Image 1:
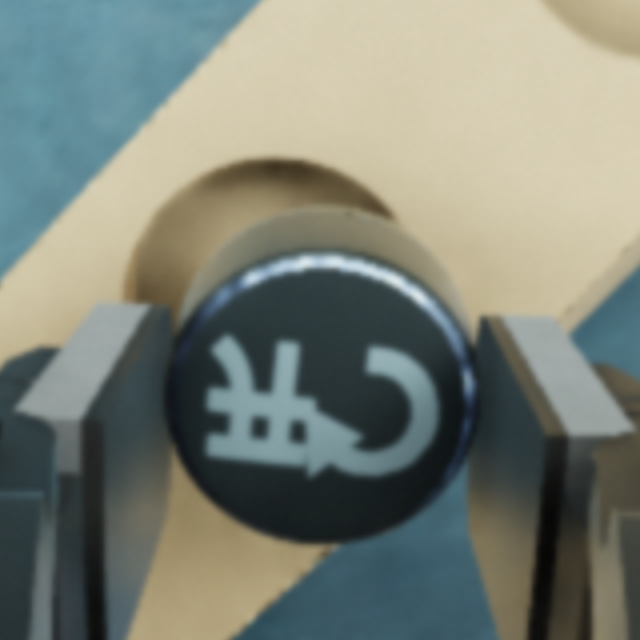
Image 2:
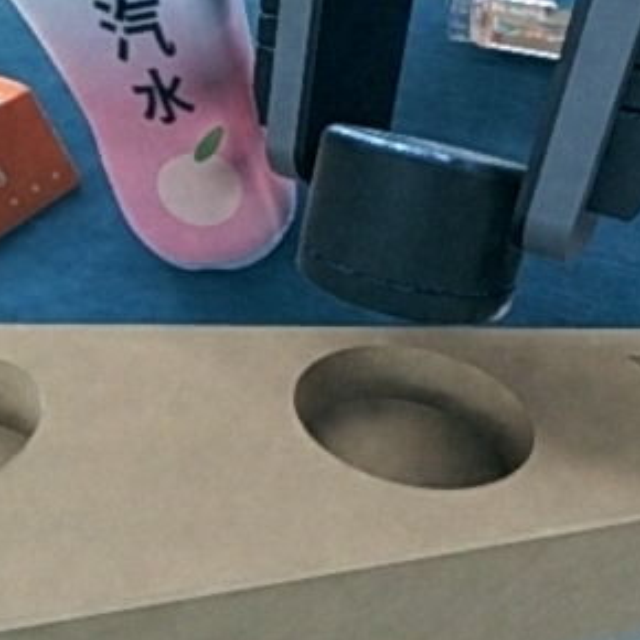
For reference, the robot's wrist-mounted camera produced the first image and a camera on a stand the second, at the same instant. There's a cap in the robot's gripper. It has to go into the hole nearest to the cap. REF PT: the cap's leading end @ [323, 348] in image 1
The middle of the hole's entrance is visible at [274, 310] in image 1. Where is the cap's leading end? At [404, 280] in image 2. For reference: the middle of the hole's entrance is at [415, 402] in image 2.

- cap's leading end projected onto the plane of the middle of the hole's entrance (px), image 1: [322, 312]

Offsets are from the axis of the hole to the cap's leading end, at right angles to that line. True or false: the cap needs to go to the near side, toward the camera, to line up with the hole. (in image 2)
True

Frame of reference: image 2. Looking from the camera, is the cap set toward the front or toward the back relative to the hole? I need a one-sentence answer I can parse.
It is set toward the back.

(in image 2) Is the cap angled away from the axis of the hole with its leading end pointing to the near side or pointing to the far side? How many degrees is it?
3° to the near side
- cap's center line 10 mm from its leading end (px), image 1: [323, 377]
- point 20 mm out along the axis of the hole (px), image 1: [268, 350]
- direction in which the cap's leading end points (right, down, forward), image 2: [-0.21, 0.92, 0.32]
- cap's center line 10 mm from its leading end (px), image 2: [419, 212]
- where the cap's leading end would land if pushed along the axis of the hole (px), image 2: [383, 388]
